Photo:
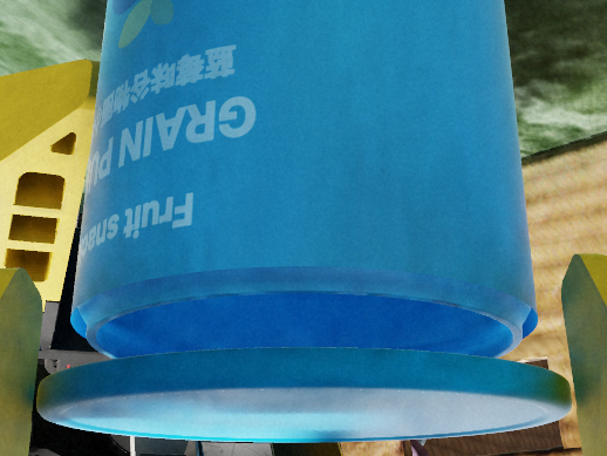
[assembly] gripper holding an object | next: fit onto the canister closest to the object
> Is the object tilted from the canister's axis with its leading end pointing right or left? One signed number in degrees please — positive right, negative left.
0

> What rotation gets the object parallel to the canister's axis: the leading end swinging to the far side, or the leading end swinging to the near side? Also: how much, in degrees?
1° to the far side

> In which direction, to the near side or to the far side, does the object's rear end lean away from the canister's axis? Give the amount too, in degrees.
1° to the far side

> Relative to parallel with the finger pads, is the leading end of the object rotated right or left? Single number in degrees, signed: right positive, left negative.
+1

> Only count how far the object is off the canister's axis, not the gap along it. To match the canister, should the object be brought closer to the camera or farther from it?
Farther

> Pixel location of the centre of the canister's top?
x=305, y=347

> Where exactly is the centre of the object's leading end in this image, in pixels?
x=305, y=393

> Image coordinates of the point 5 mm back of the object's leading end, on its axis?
x=305, y=419

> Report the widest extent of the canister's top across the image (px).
437

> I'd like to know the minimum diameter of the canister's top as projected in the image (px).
92

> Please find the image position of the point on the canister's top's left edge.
x=89, y=347

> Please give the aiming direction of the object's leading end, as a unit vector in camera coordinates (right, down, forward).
[0.00, -0.93, 0.38]

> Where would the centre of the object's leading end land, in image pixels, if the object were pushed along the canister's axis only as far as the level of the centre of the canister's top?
x=305, y=340
